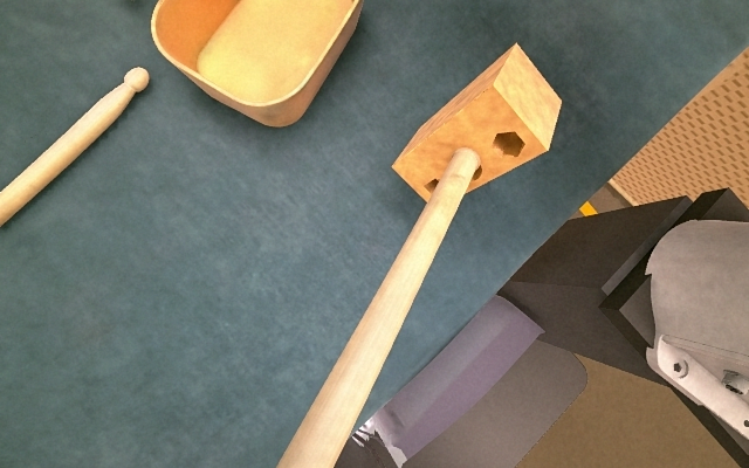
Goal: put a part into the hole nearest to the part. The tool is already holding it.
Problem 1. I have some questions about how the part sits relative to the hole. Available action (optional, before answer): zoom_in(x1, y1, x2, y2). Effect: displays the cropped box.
zoom_in(390, 120, 520, 250)
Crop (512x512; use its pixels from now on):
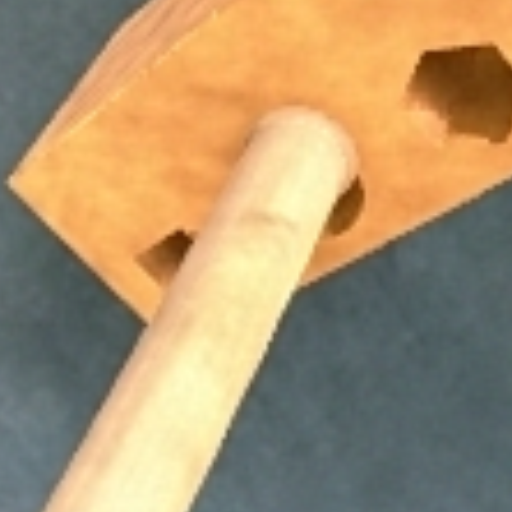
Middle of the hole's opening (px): [305, 193]
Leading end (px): [298, 157]
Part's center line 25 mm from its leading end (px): [244, 260]
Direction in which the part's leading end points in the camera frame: [0.46, -0.70, 0.55]
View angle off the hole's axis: 39°
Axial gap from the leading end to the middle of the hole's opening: 1.8 mm
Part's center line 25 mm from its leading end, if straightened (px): [245, 260]
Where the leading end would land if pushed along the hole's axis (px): [302, 150]
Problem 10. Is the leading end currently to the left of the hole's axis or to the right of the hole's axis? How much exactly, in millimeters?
3.3 mm left
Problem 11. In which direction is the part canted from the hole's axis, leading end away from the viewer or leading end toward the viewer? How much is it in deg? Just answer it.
0°
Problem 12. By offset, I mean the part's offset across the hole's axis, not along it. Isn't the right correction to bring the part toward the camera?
No
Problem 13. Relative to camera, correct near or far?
Far
